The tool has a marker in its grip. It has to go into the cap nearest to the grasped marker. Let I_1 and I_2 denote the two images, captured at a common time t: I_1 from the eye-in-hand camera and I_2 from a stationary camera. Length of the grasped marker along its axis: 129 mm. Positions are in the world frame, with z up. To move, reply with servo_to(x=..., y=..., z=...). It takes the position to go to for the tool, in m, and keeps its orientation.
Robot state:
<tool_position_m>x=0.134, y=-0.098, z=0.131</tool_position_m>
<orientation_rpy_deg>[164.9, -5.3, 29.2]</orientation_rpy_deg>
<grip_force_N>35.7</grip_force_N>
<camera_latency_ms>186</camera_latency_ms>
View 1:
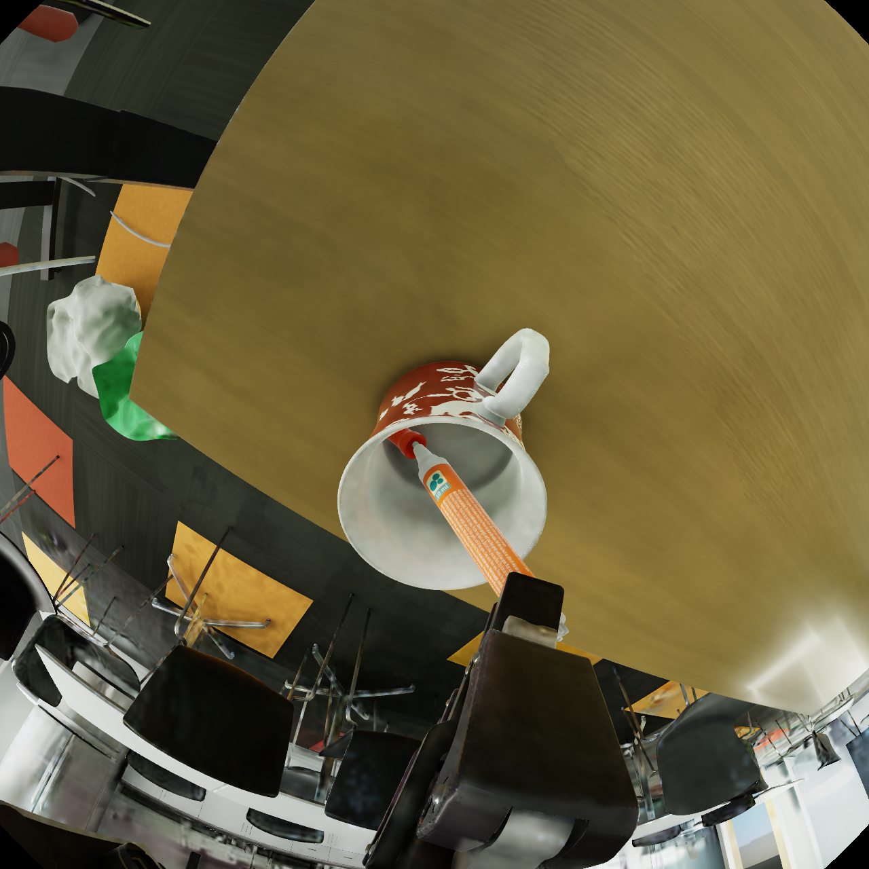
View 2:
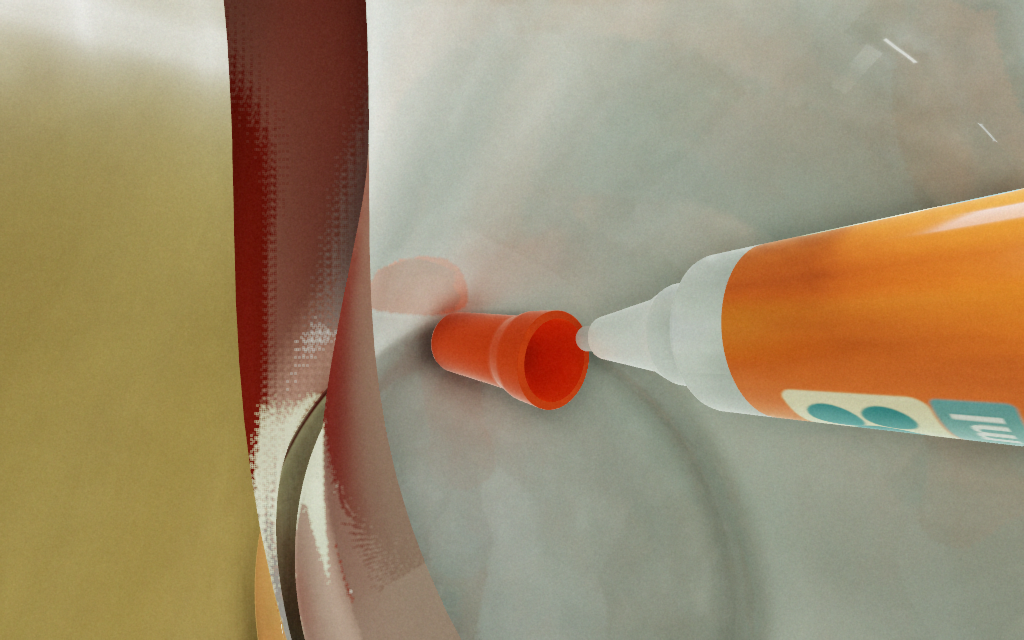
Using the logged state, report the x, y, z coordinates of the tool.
x=0.134, y=-0.098, z=0.131
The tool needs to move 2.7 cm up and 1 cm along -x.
servo_to(x=0.124, y=-0.098, z=0.158)
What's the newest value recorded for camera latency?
186 ms
